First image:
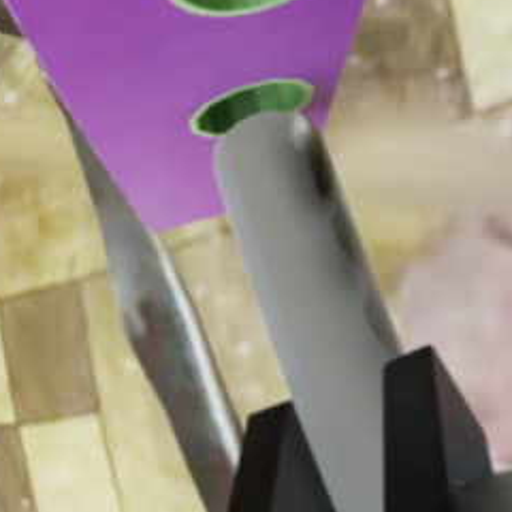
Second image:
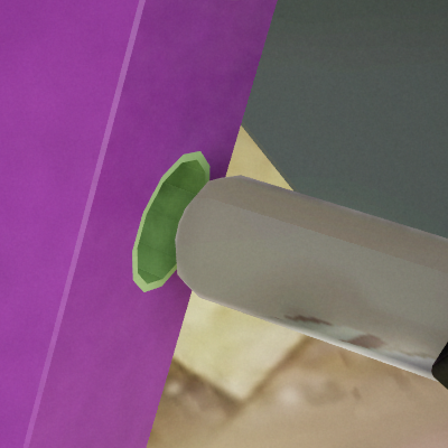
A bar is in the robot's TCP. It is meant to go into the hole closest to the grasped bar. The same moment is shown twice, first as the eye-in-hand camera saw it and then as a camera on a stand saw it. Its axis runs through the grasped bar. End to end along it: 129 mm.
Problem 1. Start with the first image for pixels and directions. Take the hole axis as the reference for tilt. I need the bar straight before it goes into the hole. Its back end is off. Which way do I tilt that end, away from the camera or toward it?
Away from the camera.
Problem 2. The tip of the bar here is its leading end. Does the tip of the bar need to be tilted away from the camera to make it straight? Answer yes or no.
no
